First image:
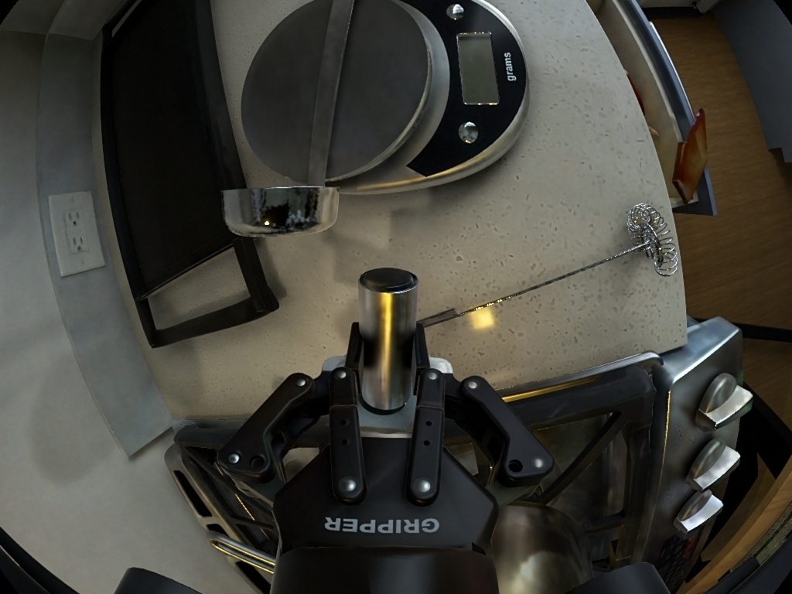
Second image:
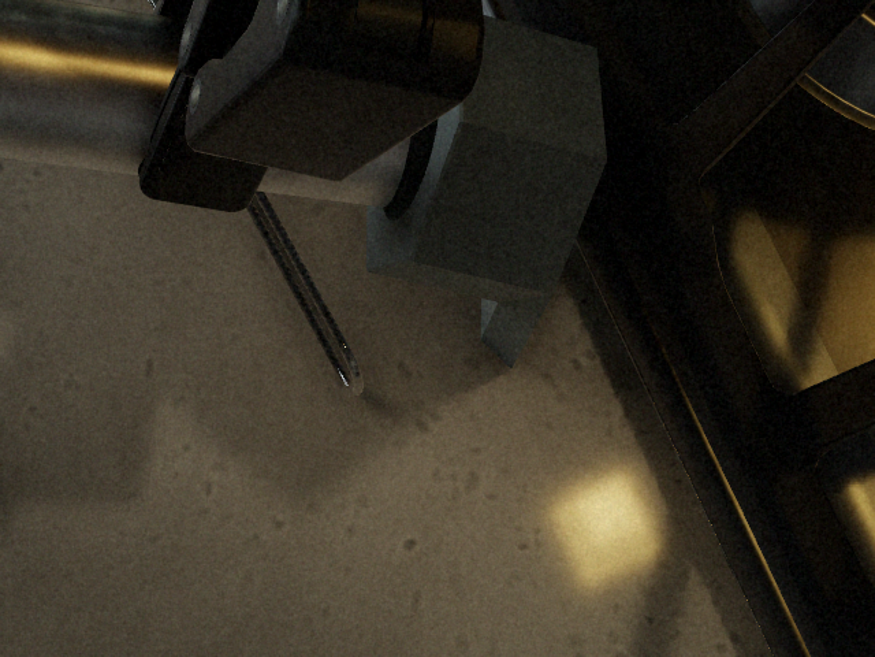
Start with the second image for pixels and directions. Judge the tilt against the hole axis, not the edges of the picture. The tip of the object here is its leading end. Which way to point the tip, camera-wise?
Away from the camera.
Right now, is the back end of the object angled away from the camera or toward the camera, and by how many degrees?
Away from the camera, 1.7 degrees
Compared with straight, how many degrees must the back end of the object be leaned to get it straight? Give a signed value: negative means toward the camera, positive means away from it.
-1.7°
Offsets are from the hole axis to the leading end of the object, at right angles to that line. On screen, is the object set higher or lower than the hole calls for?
higher
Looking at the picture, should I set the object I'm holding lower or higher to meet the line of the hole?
lower
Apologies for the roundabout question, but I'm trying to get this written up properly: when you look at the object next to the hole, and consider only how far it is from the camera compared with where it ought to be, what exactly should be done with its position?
Move it closer to the camera
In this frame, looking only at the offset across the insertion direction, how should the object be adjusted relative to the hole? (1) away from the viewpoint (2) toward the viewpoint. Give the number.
2
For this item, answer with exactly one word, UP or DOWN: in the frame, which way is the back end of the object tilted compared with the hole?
DOWN
